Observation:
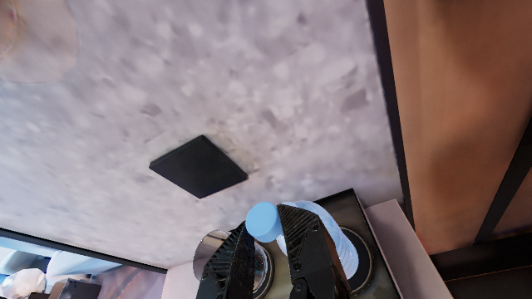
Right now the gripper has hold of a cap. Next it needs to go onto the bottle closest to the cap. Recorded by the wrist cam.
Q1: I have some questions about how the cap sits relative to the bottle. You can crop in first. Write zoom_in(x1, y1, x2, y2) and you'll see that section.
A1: zoom_in(230, 170, 330, 270)
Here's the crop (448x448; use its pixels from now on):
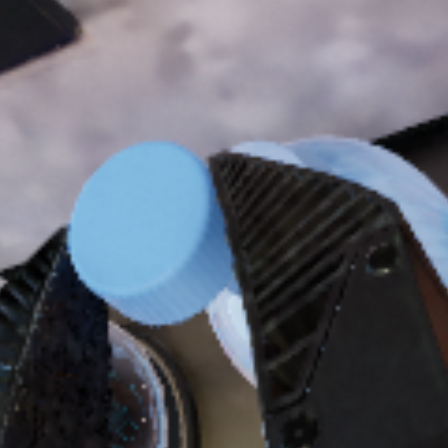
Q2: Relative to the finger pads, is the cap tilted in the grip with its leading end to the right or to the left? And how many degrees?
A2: 0°
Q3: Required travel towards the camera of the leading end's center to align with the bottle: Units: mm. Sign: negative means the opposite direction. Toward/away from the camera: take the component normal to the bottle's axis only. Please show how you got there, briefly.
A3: Leading end at (171,244), bottle at (249,201)
Gap along the axis ≈ 6.3 mm
Pushed straight on, it lands at (187,255)
Its miss has a component of 22.4 px further from the camera
Scale that way ≈ 4.35 px/mm
Offset = 22.4 / 4.35 = 5.1 mm
Answer: 5.1
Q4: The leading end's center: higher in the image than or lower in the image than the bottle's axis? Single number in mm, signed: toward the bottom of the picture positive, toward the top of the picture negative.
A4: 15.2
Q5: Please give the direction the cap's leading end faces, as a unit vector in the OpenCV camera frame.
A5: [0.47, 0.63, 0.62]
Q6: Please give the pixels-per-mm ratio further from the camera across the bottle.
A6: 4.4
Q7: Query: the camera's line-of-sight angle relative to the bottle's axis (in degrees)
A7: 34°
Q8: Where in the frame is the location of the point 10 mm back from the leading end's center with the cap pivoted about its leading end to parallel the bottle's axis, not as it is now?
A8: (144,225)
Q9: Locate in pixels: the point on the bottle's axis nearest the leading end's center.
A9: (235,189)
